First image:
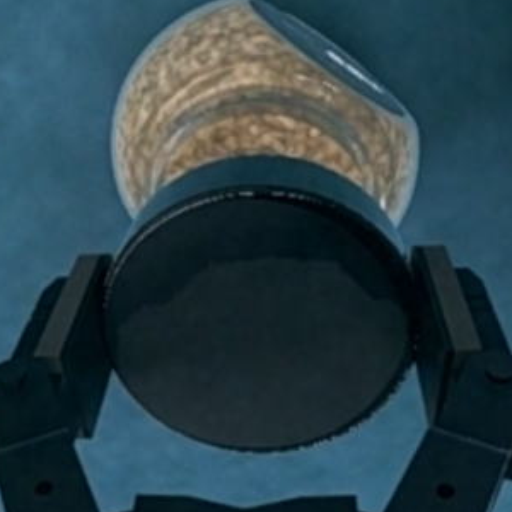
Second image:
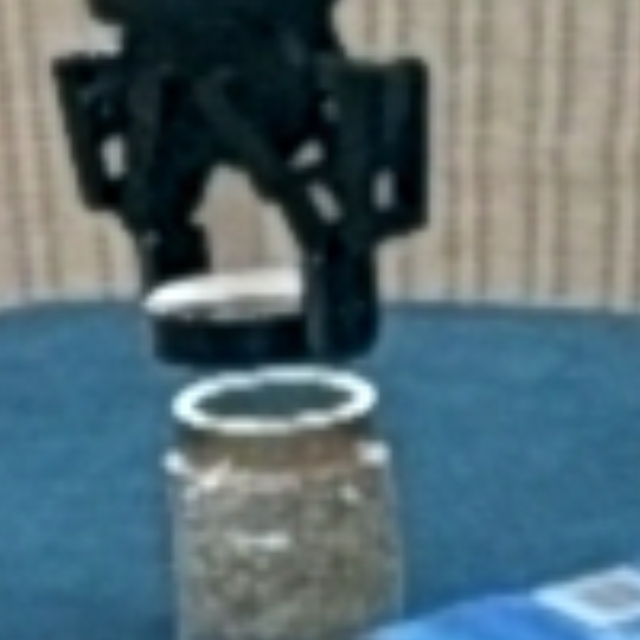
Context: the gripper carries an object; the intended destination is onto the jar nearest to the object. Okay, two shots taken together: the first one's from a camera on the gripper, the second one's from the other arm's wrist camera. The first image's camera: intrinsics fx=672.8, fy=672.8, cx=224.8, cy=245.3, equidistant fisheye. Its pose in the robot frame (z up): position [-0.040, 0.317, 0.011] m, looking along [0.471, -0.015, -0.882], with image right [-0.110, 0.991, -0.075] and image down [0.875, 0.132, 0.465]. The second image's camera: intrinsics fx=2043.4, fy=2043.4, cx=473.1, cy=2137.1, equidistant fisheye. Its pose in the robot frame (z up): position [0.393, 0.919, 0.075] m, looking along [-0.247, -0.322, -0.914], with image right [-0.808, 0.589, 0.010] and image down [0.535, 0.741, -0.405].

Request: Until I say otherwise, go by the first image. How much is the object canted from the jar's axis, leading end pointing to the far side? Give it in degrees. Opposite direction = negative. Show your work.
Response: Leading end at (262, 292)
10 mm back along its center line: (261, 316)
If it were straight, that would be at (261, 317)
The difference has a component of 0.5 px to the near side
At about 3.9 px/mm, that's 0.5 / 3.9 = 0.1 mm
Its rear end leans asin(0.1 / 10) = 1° that way, so its leading end points to the far side
Answer: 1

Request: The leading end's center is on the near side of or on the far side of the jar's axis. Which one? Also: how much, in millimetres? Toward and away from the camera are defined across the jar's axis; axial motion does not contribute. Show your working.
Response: The first image: leading end at (262, 292), jar at (260, 220)
The second image: leading end at (255, 344), jar at (274, 399)
Let g be the gap along the axis, d the offset away from the first image's camera, and s the offset to the right in the first image
s ≈ 1.6 mm
In the first image it looks 16.1 mm out along the axis: 0.43 g + 0.9 d - 0.01 s = 16.1
In the second image it looks 19.8 mm out along the axis: 0.96 g - 0.17 d - 0.24 s = 19.8
Solving: g = 22.3 mm, d = 7.2 mm
Answer: Far side, 7.2 mm
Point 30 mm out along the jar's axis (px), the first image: (256, 282)
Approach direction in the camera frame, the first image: [0.08, -0.46, 0.88]
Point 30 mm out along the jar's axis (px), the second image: (270, 318)
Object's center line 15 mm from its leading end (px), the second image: (254, 302)
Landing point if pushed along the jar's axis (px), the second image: (258, 404)
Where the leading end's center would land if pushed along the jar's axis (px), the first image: (265, 246)
